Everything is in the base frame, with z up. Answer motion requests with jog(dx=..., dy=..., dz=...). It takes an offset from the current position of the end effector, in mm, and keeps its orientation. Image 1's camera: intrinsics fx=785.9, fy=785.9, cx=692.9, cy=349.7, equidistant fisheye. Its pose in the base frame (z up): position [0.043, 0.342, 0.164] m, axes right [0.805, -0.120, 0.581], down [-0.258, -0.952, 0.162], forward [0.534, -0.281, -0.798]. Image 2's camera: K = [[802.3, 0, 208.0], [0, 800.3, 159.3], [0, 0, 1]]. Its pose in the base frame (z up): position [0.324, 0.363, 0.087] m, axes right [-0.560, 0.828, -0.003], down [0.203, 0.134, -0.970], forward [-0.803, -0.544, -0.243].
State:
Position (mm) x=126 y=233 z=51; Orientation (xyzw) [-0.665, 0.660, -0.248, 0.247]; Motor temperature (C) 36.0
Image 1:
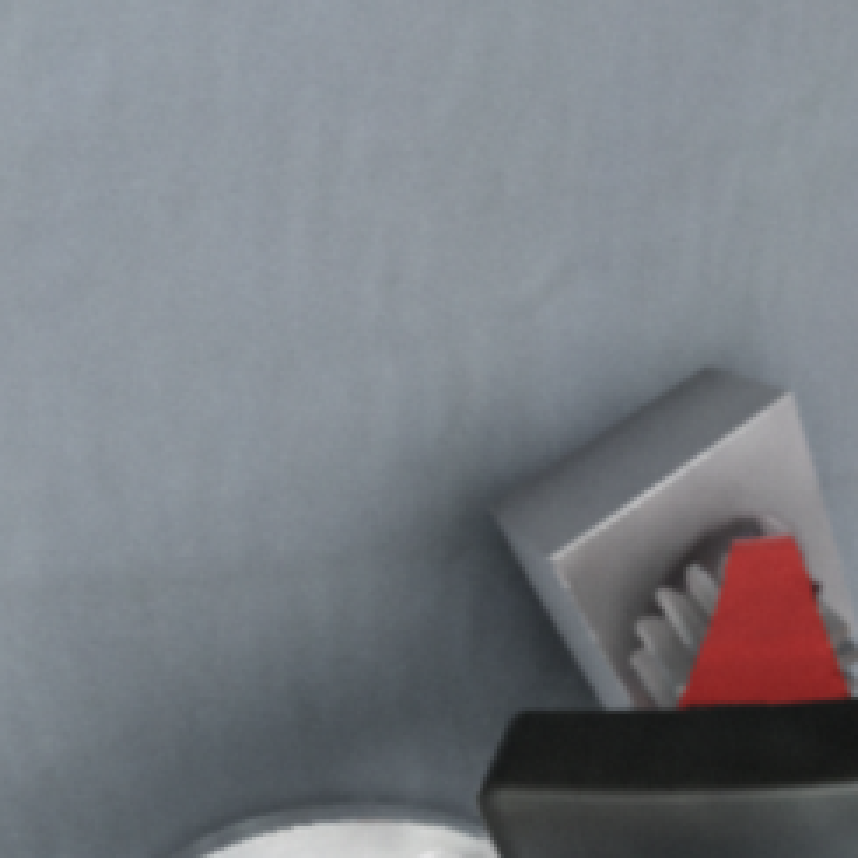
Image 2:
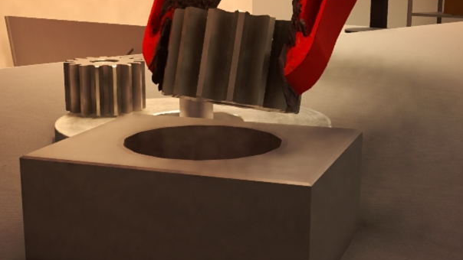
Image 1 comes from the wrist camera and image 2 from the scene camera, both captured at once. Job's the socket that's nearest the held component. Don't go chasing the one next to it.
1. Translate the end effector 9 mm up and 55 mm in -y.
jog(dx=0, dy=-55, dz=9)
